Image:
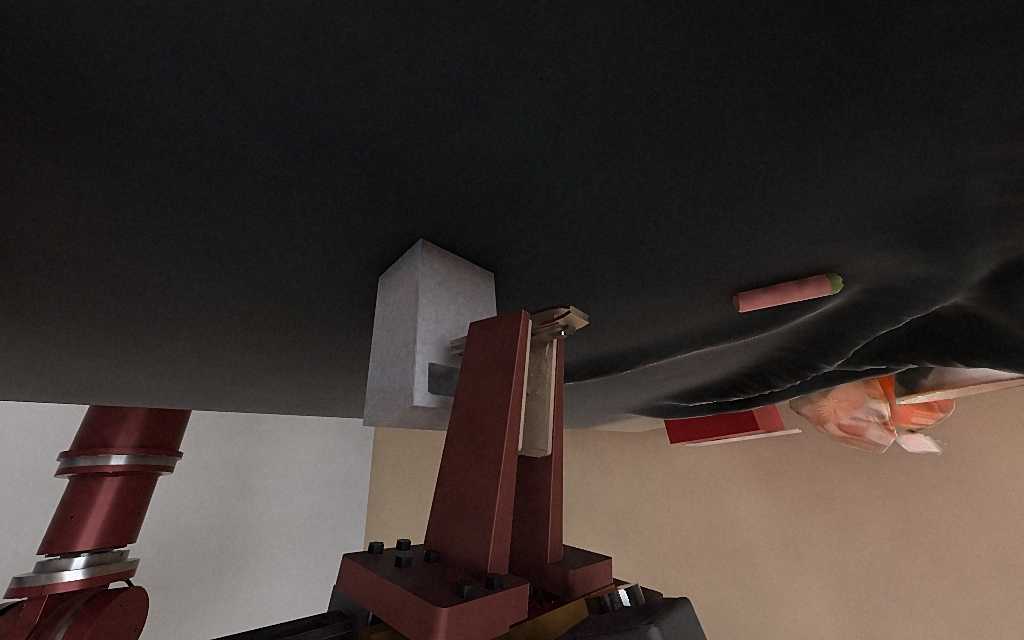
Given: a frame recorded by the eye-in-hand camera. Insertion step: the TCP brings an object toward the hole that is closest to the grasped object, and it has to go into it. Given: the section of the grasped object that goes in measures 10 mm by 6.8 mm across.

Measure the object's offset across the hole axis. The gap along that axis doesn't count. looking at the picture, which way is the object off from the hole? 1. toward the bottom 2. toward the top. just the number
2
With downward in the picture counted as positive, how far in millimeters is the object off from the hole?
-8 mm
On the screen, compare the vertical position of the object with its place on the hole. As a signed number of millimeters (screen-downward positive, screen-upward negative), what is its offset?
-8 mm
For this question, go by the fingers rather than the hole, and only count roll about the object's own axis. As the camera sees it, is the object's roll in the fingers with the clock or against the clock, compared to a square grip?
against the clock
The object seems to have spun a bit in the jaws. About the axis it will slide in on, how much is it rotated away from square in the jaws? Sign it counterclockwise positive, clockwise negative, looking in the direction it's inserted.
6°
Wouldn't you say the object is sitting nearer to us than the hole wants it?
No
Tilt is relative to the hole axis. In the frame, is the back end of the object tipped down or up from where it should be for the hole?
down
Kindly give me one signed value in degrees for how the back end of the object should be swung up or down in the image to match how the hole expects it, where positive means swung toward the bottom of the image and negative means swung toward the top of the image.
-9°
